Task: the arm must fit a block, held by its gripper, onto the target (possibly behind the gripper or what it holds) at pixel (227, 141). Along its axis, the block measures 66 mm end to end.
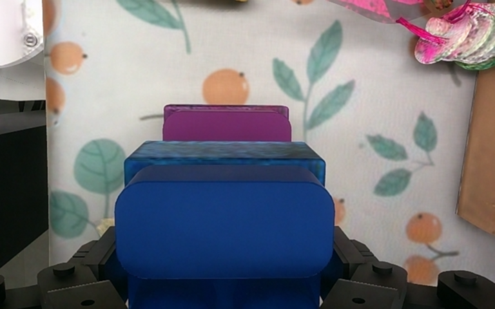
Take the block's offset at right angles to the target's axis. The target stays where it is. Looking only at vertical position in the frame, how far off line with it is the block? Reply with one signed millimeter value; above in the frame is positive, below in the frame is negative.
-27 mm

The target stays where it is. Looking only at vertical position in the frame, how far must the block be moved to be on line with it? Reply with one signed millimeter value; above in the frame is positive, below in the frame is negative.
+27 mm

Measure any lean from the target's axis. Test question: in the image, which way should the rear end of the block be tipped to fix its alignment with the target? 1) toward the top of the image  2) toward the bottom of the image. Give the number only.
1

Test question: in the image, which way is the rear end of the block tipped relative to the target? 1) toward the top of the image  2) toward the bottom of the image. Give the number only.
2

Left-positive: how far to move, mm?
-2 mm

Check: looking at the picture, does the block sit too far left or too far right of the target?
Too far left
